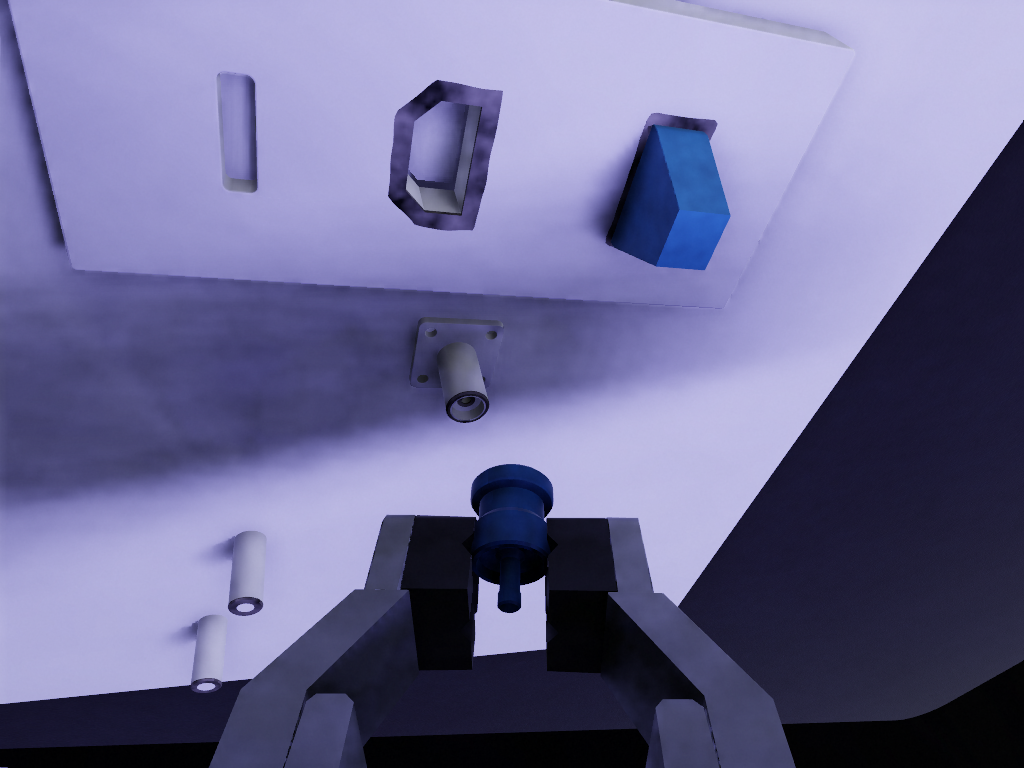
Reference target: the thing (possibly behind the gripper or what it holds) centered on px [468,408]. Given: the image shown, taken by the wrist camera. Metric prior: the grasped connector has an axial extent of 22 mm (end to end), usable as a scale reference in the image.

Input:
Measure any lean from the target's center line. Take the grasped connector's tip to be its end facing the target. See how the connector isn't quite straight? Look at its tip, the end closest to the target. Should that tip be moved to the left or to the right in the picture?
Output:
Left

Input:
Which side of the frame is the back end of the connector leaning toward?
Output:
Left

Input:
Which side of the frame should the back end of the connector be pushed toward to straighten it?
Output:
Right

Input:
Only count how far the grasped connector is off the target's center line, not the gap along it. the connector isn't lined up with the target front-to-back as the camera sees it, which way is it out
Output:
forward, toward the camera

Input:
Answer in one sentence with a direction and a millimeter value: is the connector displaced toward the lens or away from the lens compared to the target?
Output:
It is displaced 1.1 mm toward the lens.

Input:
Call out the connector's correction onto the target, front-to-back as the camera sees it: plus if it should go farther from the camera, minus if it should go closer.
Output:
+1.1 mm

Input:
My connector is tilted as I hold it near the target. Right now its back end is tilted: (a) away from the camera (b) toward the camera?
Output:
b

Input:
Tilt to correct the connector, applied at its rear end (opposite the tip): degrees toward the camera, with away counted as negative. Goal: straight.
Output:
-2°

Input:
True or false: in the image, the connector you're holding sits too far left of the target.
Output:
False

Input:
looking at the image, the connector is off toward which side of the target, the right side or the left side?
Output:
the right side
